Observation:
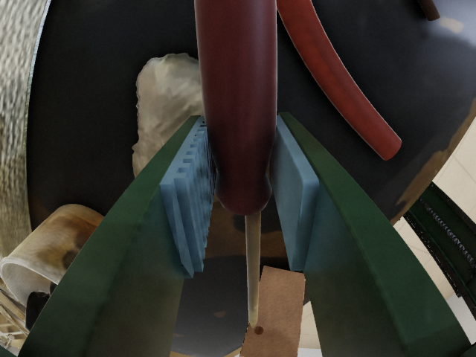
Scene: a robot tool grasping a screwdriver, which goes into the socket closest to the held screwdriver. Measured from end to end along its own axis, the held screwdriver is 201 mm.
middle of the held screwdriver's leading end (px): (253, 326)
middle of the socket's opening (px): (258, 330)
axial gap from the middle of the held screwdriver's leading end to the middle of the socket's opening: 5.4 mm
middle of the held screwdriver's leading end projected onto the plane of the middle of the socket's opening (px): (252, 329)
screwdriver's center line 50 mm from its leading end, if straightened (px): (265, 288)
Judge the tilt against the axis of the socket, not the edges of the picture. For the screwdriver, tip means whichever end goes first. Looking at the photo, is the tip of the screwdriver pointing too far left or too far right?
It's pointing too far right.
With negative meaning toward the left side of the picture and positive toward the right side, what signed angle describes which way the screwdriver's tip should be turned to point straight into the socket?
-7°
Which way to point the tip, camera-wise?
Toward the camera.
